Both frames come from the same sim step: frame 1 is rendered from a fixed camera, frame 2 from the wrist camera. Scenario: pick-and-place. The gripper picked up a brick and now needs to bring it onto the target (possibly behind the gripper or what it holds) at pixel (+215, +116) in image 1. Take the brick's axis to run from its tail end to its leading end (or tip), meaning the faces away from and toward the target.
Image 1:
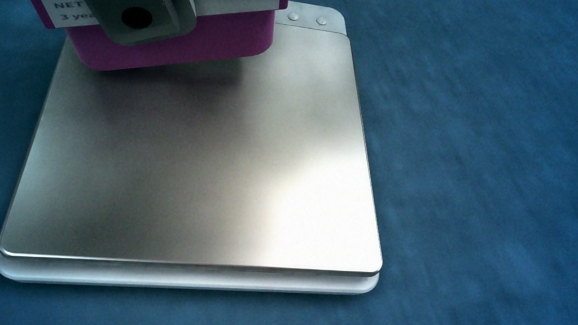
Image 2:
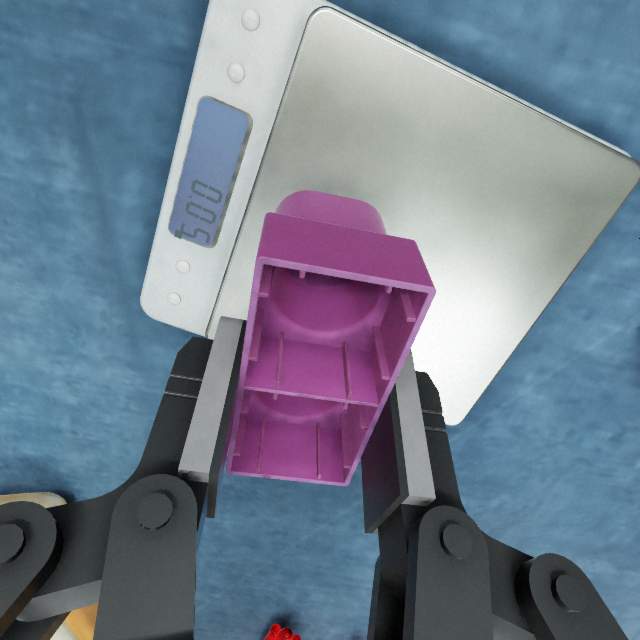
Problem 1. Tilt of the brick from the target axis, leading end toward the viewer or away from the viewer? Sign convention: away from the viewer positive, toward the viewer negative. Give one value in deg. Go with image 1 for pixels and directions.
+5

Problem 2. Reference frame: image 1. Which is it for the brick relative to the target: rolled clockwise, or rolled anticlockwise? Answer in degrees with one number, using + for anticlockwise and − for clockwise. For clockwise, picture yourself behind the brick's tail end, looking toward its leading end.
+10

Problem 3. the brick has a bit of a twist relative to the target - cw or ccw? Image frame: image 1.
ccw

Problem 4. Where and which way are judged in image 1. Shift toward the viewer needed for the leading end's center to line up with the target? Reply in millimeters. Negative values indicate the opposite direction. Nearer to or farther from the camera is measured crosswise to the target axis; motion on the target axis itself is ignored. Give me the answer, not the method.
+23.6
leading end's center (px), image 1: (177, 29)
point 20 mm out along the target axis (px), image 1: (222, 73)
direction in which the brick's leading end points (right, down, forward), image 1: [-0.08, 0.46, 0.88]
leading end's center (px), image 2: (312, 295)
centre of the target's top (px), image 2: (403, 264)
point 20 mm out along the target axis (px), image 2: (415, 292)
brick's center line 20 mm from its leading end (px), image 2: (312, 342)
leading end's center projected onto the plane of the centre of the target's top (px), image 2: (313, 278)
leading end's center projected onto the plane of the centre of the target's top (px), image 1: (176, 57)
